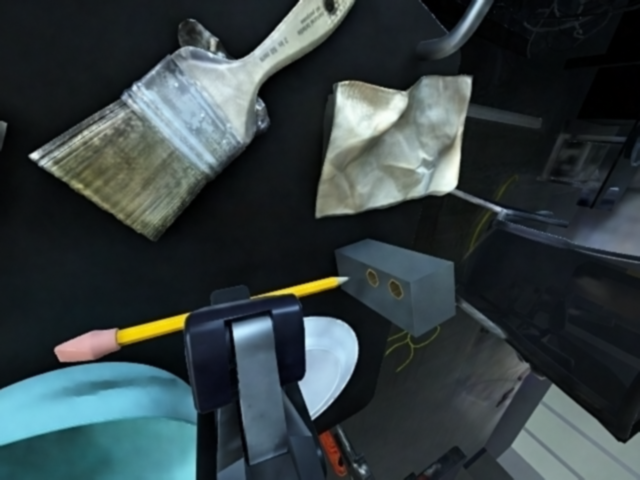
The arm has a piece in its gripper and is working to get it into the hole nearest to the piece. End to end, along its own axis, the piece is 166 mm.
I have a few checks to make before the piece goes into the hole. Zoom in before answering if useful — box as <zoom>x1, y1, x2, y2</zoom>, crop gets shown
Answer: <zoom>280, 220, 380, 320</zoom>
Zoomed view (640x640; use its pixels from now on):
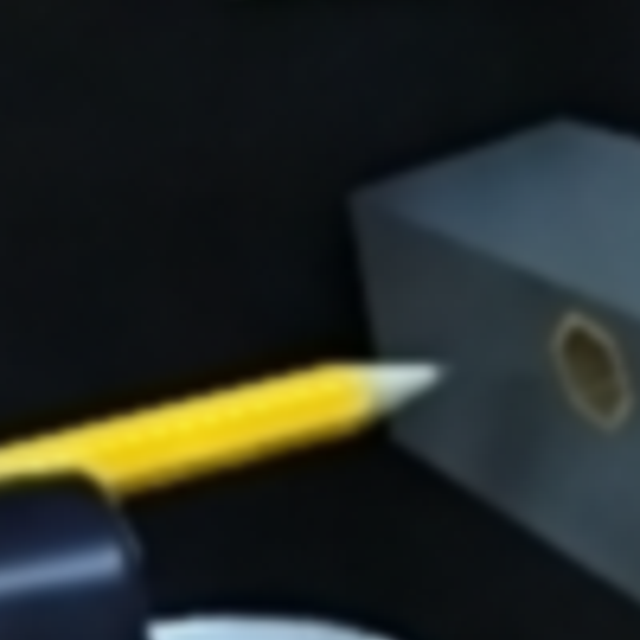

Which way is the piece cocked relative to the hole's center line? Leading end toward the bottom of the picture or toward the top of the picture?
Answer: down

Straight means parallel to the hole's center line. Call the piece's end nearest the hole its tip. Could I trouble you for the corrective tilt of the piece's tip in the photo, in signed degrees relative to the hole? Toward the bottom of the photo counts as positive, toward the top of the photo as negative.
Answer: -6°

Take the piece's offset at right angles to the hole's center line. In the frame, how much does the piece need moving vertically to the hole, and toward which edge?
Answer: 6.6 mm, toward the bottom edge

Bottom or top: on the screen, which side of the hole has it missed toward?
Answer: top

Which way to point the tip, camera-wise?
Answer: Toward the camera.

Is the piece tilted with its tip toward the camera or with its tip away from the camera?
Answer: It's tilted 6° with its tip away from the camera.

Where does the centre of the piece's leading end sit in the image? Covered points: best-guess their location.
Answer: [451, 369]

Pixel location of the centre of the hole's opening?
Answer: [591, 371]

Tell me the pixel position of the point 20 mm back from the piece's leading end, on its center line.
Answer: [307, 407]

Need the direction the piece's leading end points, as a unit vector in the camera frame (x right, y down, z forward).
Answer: [0.88, -0.15, 0.46]

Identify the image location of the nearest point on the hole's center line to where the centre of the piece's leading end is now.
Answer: [471, 422]

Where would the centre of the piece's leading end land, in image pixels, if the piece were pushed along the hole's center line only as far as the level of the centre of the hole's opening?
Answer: [571, 320]
